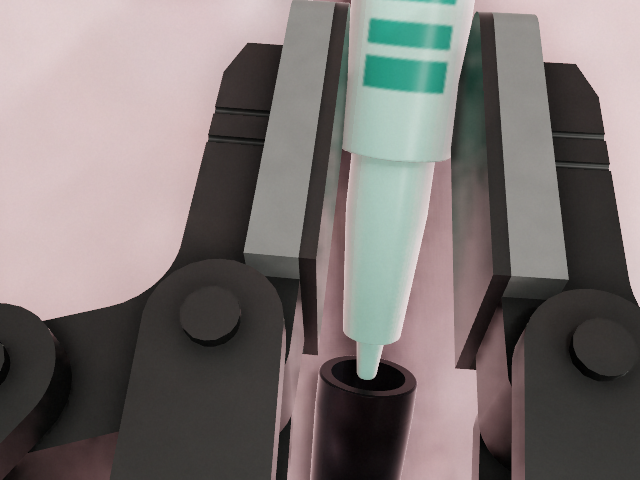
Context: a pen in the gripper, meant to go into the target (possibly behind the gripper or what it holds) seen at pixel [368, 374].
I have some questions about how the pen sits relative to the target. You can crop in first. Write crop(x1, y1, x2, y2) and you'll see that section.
crop(200, 130, 490, 420)
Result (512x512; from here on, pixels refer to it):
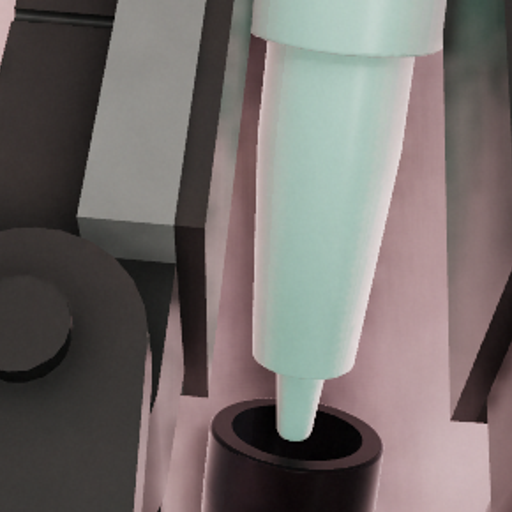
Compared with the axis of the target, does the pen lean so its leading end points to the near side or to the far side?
Far side
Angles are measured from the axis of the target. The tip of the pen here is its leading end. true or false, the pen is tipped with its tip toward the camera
false
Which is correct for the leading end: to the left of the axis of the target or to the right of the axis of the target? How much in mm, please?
0.3 mm left
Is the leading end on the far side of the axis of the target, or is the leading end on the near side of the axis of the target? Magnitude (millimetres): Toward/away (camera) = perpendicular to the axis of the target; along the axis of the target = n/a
3.0 mm to the near side
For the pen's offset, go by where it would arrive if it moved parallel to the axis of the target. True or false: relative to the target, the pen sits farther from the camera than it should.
False
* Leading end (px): (293, 436)
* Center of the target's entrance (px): (297, 431)
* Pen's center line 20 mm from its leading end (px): (318, 229)
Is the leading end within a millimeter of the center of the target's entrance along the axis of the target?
Yes
